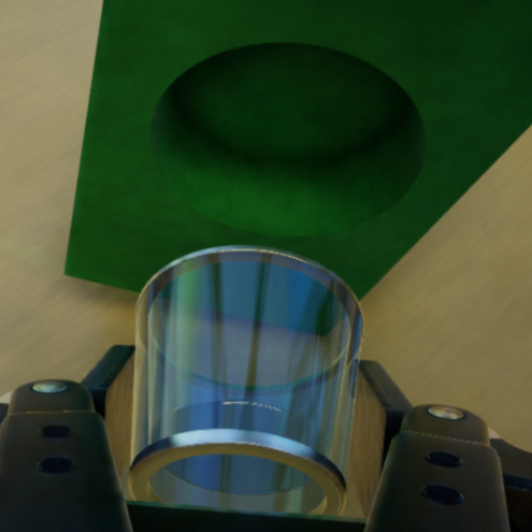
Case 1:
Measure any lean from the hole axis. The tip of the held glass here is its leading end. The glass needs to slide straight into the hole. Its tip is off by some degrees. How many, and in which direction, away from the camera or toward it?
12 degrees, away from the camera.
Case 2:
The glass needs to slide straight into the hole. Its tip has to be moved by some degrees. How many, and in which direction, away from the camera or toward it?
12 degrees, toward the camera.
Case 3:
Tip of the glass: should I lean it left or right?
Right.
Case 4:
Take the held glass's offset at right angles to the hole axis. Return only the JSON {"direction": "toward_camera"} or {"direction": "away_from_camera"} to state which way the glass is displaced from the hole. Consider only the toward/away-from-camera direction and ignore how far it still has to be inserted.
{"direction": "away_from_camera"}
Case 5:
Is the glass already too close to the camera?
No
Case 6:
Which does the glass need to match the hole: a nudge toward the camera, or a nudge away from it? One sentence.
It needs a nudge toward the camera.
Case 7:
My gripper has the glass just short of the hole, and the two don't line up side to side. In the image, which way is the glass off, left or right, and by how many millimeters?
Left, 3.8 mm
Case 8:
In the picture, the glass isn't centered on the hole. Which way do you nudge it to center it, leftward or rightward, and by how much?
Rightward, 3.8 mm
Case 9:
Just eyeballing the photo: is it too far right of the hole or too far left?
It's too far left.
